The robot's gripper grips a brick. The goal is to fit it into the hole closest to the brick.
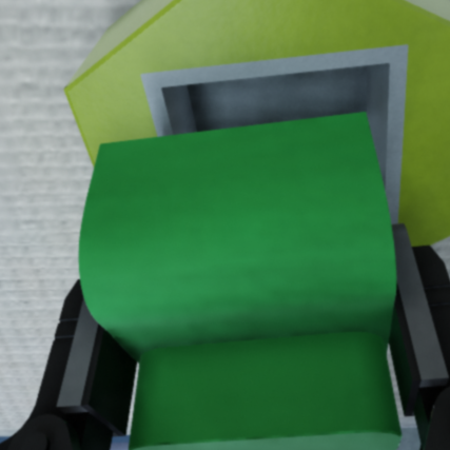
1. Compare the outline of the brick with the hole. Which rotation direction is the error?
Counterclockwise

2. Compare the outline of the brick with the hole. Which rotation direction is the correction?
Clockwise

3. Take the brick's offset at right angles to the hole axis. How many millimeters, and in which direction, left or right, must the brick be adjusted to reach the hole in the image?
10.1 mm, right

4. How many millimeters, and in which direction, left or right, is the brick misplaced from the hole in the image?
10.1 mm, left

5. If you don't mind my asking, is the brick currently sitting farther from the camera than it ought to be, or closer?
closer

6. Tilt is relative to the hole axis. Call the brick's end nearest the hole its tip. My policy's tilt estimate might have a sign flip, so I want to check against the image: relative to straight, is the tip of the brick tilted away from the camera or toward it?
The tip is tilted toward the camera.
